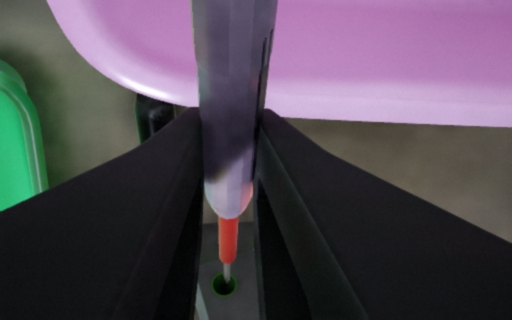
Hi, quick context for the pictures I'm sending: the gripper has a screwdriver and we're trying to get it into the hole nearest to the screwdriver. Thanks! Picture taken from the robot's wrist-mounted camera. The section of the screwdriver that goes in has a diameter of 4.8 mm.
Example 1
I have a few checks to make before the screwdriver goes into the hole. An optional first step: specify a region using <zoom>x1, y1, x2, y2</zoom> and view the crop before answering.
<zoom>160, 220, 260, 320</zoom>
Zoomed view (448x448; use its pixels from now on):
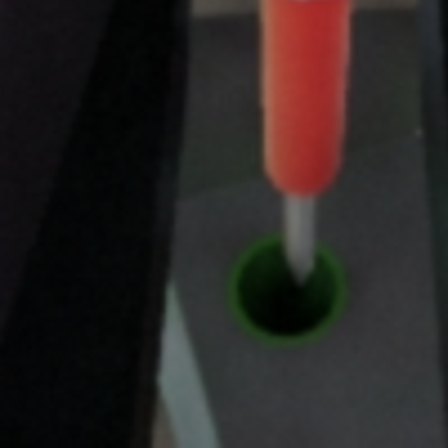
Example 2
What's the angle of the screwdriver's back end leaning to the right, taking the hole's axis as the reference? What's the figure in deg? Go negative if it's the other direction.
-0.9
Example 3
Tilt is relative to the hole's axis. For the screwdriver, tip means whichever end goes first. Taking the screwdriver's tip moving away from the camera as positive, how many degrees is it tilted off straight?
3.5°
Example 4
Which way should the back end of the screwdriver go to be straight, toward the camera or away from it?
Away from the camera, by 3.5°.
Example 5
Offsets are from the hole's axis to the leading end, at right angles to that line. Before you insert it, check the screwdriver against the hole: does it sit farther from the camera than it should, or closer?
Closer
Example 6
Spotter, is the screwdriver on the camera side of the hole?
Yes
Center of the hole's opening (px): (287, 288)
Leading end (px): (299, 278)
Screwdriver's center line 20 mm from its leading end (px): (302, 175)
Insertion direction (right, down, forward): [-0.07, 0.57, 0.82]
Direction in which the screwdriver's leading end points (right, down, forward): [-0.05, 0.52, 0.85]
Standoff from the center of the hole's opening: 6.1 mm
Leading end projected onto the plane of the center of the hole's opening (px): (297, 311)
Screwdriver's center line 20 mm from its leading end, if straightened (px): (308, 157)
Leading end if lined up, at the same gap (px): (289, 256)
